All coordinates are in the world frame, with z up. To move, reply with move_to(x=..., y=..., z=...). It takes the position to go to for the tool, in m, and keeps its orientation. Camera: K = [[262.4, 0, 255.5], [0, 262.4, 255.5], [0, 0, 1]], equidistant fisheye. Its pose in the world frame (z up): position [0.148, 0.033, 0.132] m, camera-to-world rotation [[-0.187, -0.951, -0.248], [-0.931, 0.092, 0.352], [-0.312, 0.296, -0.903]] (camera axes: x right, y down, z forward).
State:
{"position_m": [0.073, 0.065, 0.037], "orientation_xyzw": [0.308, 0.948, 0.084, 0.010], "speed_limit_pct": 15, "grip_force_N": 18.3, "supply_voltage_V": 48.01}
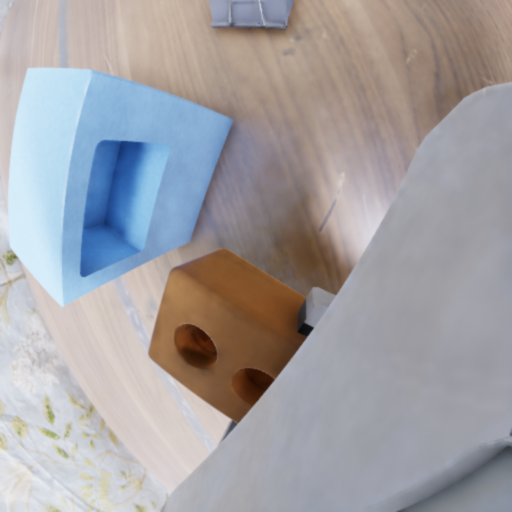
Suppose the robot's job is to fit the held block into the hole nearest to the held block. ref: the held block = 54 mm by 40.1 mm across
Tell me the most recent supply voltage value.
48.01 V
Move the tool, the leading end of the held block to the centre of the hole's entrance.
move_to(x=0.121, y=0.075, z=0.047)
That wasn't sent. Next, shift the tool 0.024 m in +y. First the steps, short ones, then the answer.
Now at [0.073, 0.065, 0.037]
Move by [0.000, 0.024, 0.000]
x: 0.073 + 0.000 = 0.073
y: 0.065 + 0.024 = 0.089
z: 0.037 + 0.000 = 0.037
So: move_to(x=0.073, y=0.089, z=0.037)
